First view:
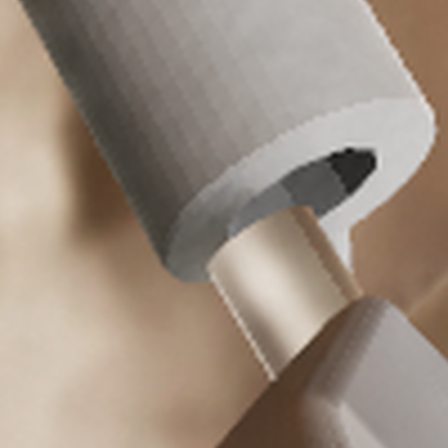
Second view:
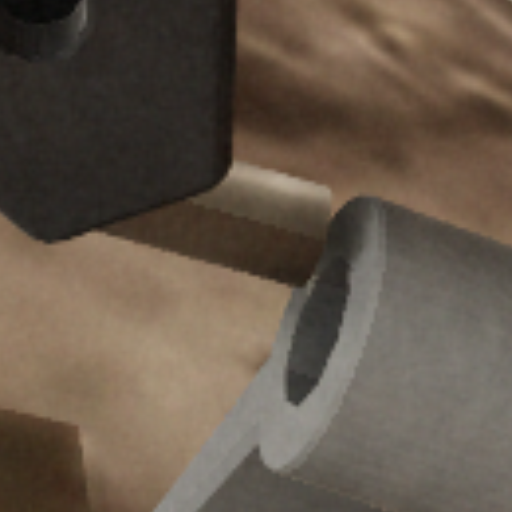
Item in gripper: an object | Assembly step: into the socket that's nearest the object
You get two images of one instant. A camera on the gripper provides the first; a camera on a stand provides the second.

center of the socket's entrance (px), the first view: (302, 197)
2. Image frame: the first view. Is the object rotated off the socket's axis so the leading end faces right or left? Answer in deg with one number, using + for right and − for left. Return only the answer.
-2
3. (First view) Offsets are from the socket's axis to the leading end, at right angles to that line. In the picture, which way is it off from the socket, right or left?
left
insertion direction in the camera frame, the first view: [-0.48, -0.78, 0.40]
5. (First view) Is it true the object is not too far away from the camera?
Yes
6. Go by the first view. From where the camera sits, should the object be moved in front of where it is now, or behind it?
behind
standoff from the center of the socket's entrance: 3 mm
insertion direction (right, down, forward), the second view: [0.91, 0.34, 0.24]
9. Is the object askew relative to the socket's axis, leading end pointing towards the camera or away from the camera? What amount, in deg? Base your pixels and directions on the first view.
4° towards
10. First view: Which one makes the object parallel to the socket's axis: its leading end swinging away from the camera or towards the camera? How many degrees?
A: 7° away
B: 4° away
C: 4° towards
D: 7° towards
B
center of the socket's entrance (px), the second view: (316, 330)
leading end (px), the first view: (259, 239)
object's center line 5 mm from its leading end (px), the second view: (247, 218)
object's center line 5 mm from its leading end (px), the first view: (297, 303)
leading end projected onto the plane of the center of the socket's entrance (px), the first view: (239, 204)
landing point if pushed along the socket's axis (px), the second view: (348, 250)
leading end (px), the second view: (313, 237)
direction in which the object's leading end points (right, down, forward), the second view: [0.93, 0.28, 0.22]
